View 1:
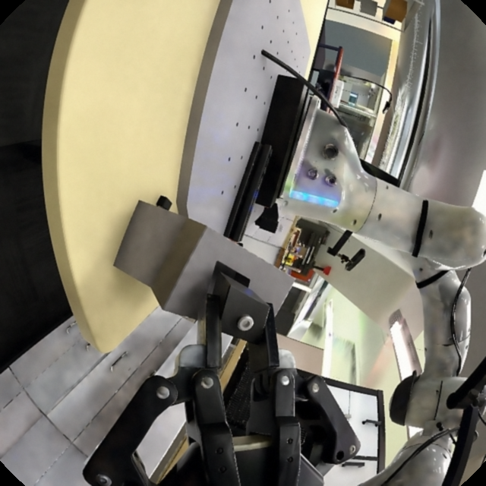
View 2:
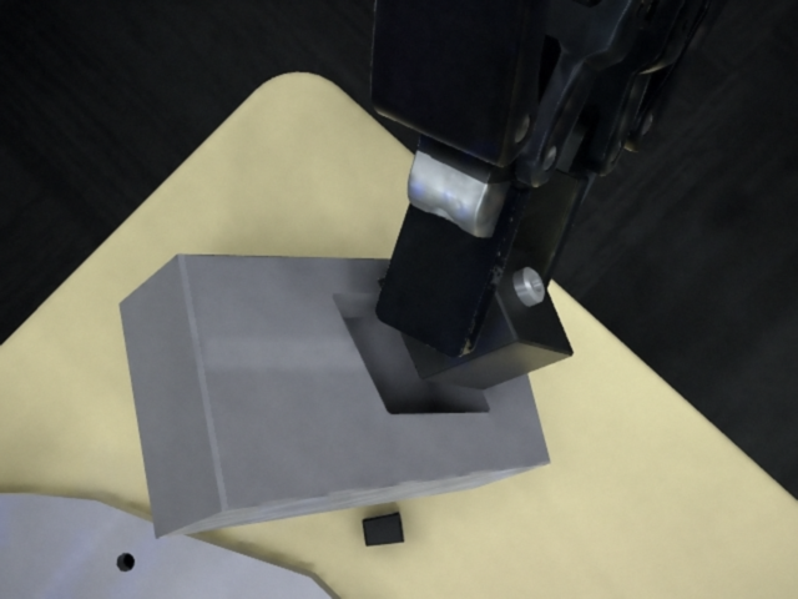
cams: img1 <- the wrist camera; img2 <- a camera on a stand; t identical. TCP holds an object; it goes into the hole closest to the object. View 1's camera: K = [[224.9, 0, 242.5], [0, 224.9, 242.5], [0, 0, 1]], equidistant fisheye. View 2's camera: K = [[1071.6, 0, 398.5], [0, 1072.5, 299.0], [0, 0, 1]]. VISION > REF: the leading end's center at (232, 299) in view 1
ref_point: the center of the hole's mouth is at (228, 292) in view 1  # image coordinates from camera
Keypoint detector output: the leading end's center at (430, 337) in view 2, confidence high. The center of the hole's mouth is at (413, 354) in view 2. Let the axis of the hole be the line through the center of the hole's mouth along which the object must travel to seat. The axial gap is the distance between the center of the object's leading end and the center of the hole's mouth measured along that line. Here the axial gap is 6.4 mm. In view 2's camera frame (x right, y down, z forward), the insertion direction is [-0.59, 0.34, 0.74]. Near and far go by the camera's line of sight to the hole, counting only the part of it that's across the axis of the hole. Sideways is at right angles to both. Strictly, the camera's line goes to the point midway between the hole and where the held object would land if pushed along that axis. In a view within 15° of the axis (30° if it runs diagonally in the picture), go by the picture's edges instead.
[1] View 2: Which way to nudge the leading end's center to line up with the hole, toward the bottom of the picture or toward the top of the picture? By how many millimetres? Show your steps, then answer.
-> Leading end at (430, 337), hole at (413, 354)
Gap along the axis ≈ 6.4 mm
Pushed straight in, it lands at (413, 346)
Its miss has a component of 7.9 px toward the top of the picture
Scale that way ≈ 4.44 px/mm
Offset = 7.9 / 4.44 = 1.8 mm
Answer: Down, 1.8 mm

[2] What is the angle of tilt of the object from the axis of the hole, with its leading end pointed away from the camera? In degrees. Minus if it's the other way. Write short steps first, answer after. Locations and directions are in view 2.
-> If it were straight, the object would be seen about 43° from end-on
It's seen about 60° from end-on
Its back end leans 60 - 43 = 17° further from the camera, so its leading end points nearer to the camera
Answer: -17
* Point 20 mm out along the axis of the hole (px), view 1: (247, 307)
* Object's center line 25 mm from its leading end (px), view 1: (245, 318)
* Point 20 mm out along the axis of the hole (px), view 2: (470, 326)
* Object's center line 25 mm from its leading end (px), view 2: (526, 296)
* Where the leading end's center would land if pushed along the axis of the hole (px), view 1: (226, 295)

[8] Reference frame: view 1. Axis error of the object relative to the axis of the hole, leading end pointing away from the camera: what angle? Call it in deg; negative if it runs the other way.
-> +16
